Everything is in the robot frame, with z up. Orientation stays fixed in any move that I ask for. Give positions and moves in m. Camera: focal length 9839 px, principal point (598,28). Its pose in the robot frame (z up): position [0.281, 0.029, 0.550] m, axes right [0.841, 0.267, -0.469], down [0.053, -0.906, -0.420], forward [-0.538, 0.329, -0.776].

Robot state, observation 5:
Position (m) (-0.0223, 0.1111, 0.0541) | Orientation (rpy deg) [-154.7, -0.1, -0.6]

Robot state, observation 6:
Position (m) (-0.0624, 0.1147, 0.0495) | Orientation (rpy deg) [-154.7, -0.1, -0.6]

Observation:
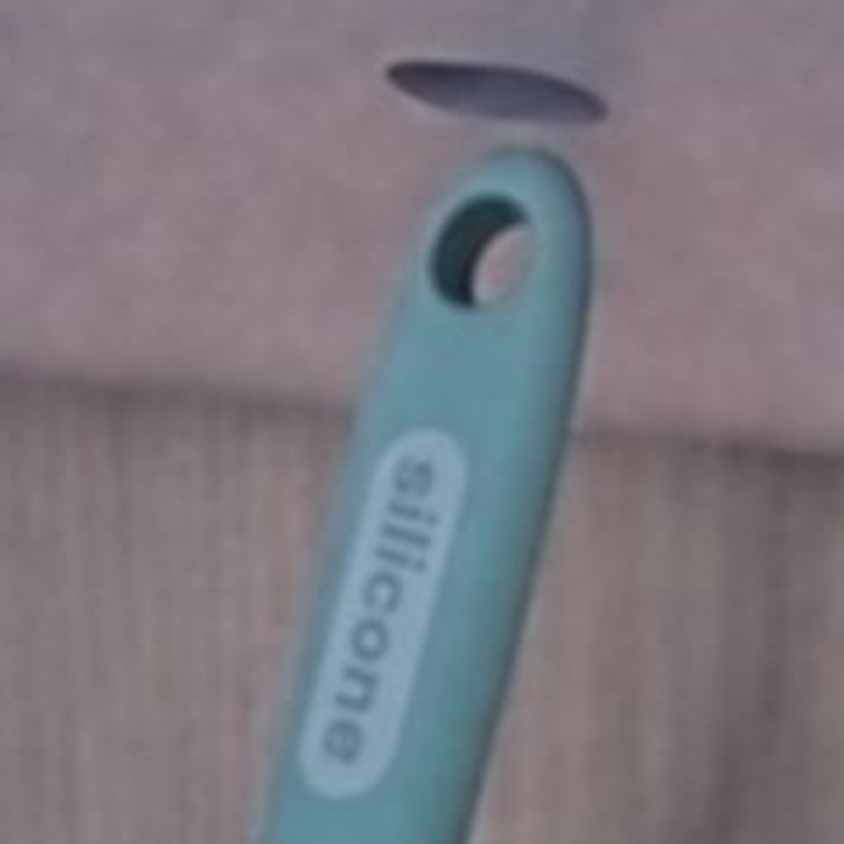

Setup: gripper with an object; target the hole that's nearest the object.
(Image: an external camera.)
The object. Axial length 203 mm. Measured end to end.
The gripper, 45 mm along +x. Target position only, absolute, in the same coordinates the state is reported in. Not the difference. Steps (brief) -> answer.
Now at (-0.0624, 0.1147, 0.0495)
Move by (0.0450, 0.0000, 0.0000)
x: -0.0624 + 0.0450 = -0.0174
y: 0.1147 + 0.0000 = 0.1147
z: 0.0495 + 0.0000 = 0.0495
Answer: (-0.0174, 0.1147, 0.0495)
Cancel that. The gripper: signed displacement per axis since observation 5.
(-0.0401, 0.0036, -0.0046)
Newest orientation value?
[-154.7, -0.1, -0.6]
